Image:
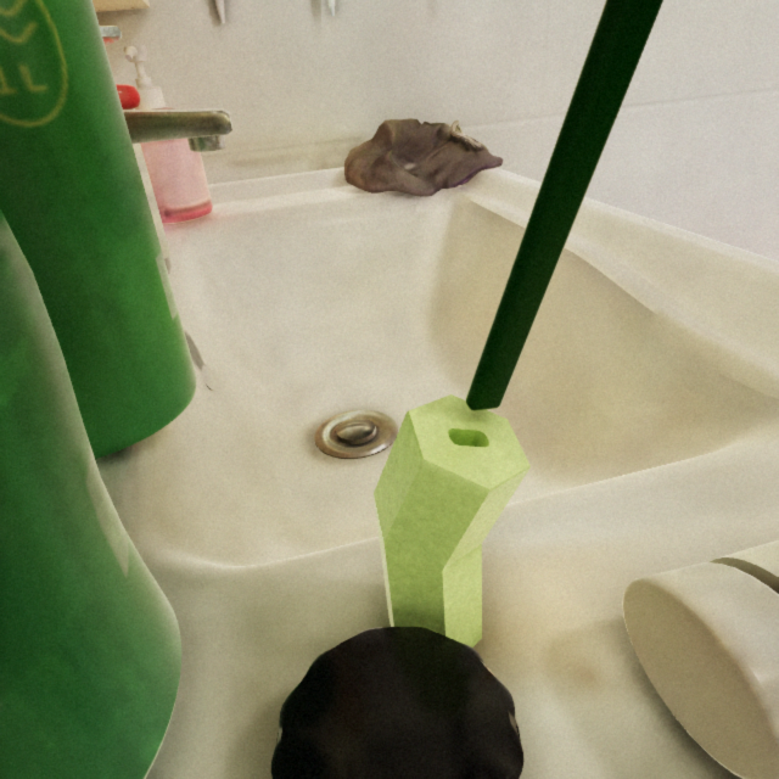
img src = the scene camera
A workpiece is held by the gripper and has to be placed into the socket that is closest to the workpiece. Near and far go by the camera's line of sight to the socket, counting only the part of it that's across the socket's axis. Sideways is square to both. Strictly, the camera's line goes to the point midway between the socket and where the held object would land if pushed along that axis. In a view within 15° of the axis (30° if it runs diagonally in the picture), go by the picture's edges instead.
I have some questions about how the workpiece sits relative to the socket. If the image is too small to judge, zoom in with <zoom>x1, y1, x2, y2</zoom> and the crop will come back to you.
<zoom>390, 340, 580, 530</zoom>
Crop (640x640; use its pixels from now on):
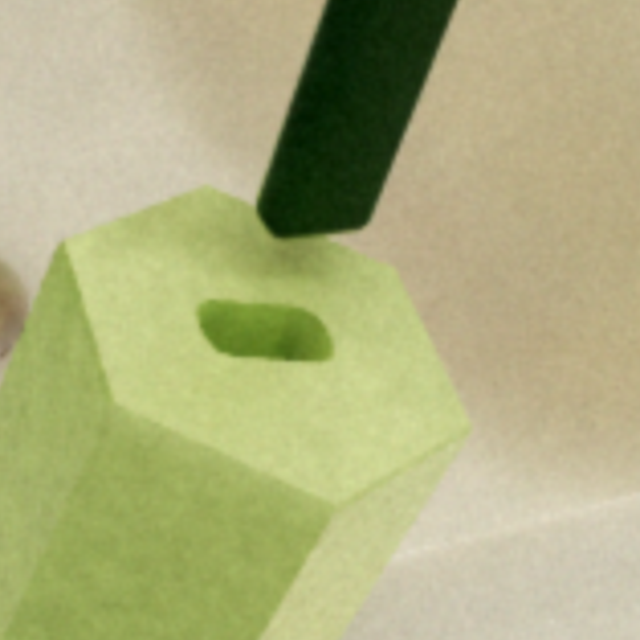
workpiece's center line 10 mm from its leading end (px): (350,113)
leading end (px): (308,225)
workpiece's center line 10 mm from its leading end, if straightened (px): (363,119)
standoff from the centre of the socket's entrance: 3.2 mm

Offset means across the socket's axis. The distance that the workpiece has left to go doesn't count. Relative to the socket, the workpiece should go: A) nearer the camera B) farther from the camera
A

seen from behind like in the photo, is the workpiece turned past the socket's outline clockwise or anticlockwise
anticlockwise
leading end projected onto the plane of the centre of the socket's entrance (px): (292,258)
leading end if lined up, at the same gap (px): (282,297)
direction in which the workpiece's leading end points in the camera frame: [-0.20, 0.79, 0.58]
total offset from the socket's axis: 9.2 mm
